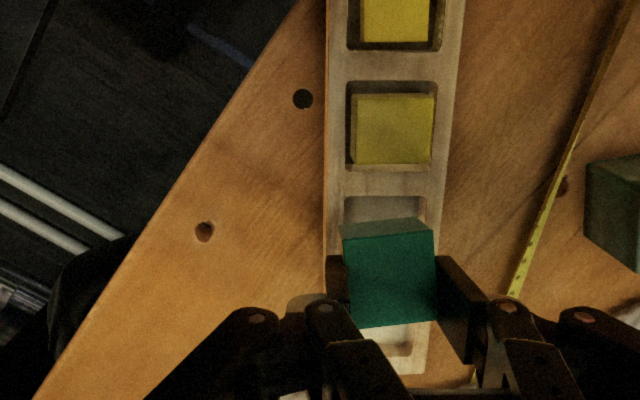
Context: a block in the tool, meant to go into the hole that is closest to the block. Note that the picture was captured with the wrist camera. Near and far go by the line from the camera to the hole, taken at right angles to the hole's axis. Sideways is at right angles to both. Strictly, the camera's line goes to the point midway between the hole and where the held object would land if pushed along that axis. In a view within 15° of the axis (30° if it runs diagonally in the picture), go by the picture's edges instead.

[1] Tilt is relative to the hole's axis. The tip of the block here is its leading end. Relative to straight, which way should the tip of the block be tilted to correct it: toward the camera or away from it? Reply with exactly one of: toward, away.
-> toward

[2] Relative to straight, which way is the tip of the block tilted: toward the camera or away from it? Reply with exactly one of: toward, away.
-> away

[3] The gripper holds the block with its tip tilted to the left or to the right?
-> The tip is tilted to the left.

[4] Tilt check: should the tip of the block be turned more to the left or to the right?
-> right

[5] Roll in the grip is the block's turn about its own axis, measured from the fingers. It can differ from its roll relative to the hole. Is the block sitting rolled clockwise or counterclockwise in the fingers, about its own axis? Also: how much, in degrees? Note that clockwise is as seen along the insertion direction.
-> counterclockwise, 7°

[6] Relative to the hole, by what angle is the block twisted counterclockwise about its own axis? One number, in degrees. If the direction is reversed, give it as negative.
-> 6

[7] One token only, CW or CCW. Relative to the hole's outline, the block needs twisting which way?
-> CW

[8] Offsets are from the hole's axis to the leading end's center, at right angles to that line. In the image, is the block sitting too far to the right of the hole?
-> No

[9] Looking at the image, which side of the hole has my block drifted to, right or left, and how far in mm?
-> Left, 5 mm

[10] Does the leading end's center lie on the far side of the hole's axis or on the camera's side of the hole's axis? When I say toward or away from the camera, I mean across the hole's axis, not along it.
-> camera's side

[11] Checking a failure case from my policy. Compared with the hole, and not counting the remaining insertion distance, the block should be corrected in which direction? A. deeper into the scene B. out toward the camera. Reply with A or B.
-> A
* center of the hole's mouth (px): [383, 235]
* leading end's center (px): [379, 260]
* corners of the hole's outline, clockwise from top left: [343, 196], [427, 195], [420, 272], [341, 273]
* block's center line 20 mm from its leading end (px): [389, 277]
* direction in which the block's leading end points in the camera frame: [-0.04, -0.17, 0.98]
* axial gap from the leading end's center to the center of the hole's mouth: 28 mm
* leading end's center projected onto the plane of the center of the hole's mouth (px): [369, 231]
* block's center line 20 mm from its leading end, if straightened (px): [389, 287]
